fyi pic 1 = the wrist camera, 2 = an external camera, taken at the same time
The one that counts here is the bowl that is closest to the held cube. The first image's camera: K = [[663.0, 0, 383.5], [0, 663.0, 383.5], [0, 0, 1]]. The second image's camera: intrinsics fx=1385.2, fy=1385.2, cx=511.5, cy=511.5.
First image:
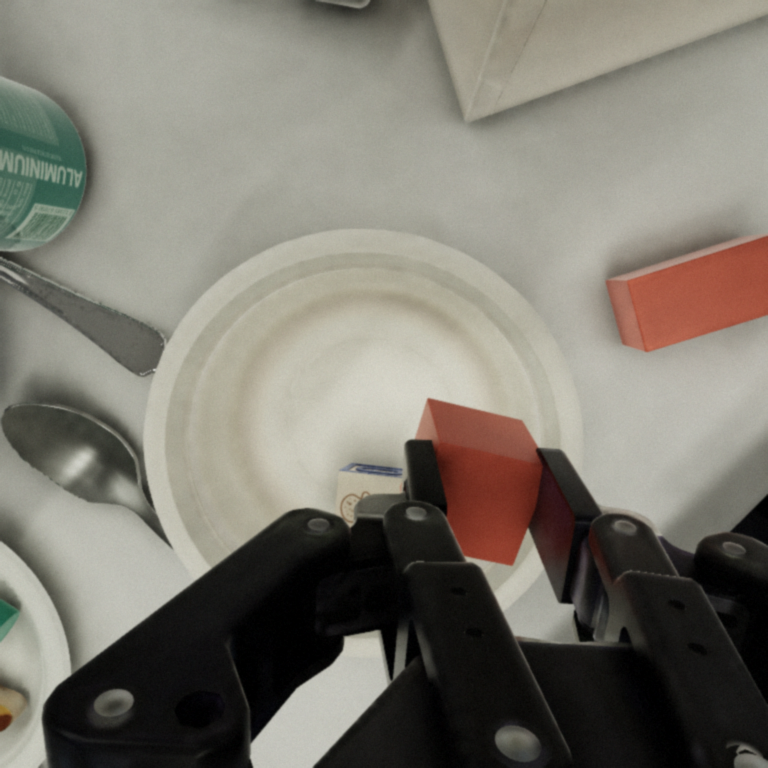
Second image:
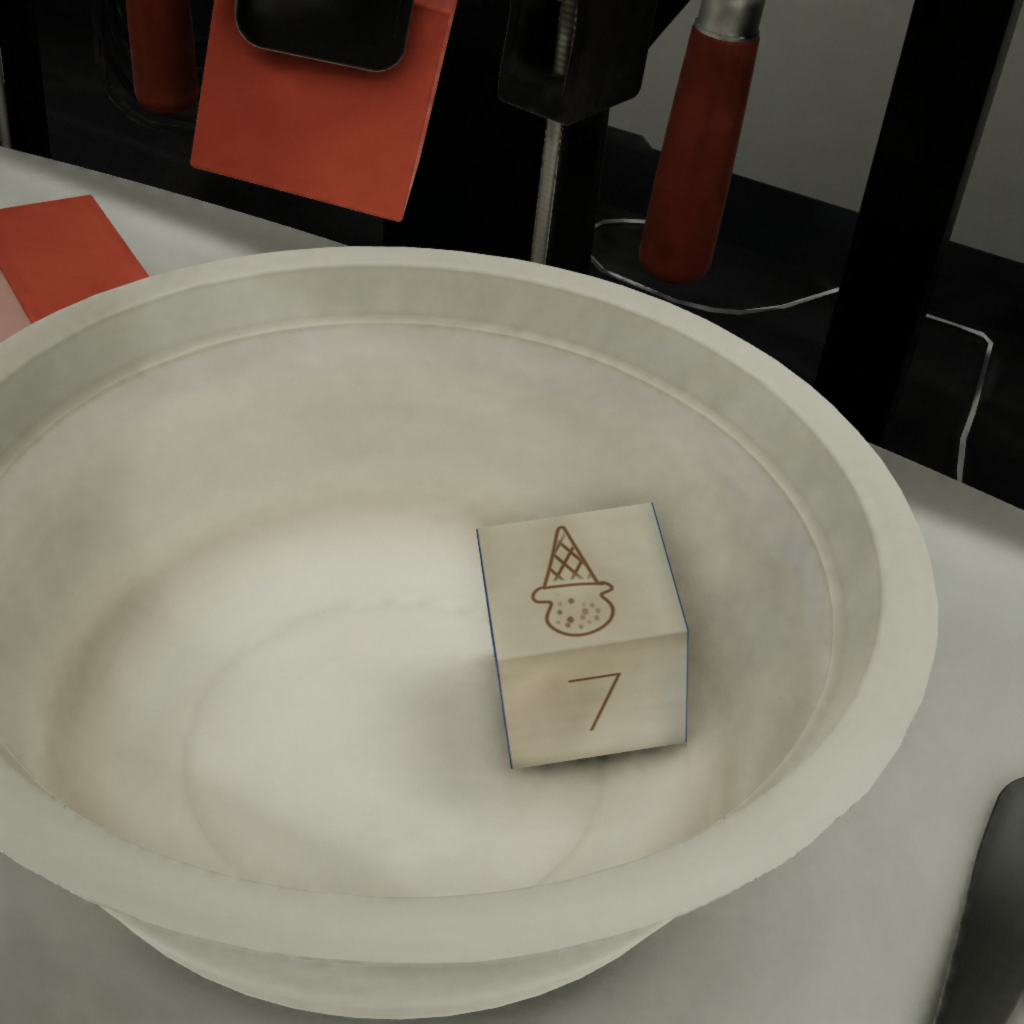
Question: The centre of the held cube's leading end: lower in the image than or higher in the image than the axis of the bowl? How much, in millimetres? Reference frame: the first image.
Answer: Higher, 10.7 mm

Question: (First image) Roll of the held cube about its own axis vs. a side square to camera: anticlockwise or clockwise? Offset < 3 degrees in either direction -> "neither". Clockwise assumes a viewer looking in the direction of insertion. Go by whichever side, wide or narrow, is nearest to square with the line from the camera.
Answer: Clockwise

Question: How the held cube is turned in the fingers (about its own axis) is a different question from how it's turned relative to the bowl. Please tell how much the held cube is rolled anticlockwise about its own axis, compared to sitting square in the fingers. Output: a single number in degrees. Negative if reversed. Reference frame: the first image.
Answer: -10.8

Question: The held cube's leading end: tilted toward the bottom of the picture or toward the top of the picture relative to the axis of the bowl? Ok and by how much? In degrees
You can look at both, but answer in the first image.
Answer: Up, 11.7 degrees

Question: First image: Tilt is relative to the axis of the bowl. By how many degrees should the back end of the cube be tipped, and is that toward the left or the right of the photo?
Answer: 4.9°, toward the left.

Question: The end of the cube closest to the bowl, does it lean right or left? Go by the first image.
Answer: It leans left.

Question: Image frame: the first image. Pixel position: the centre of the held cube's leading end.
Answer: [460, 454]

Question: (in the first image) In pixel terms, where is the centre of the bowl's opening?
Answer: [360, 454]

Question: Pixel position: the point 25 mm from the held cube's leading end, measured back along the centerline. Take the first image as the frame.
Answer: [475, 498]

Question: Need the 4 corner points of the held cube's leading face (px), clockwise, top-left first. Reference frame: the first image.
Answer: [427, 397], [523, 419], [490, 507], [398, 488]

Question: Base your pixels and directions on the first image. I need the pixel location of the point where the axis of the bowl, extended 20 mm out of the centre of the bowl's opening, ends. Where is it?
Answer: [356, 470]

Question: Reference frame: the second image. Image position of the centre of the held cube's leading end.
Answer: [311, 164]

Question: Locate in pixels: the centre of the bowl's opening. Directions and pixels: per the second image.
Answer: [408, 497]

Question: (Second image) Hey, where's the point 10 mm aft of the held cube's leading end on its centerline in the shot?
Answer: [325, 98]

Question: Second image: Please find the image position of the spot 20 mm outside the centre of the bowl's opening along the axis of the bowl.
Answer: [413, 385]

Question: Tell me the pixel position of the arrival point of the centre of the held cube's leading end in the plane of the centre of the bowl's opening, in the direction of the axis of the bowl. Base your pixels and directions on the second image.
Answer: [313, 381]

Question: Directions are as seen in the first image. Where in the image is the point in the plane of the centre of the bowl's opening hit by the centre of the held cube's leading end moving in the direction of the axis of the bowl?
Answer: [452, 425]
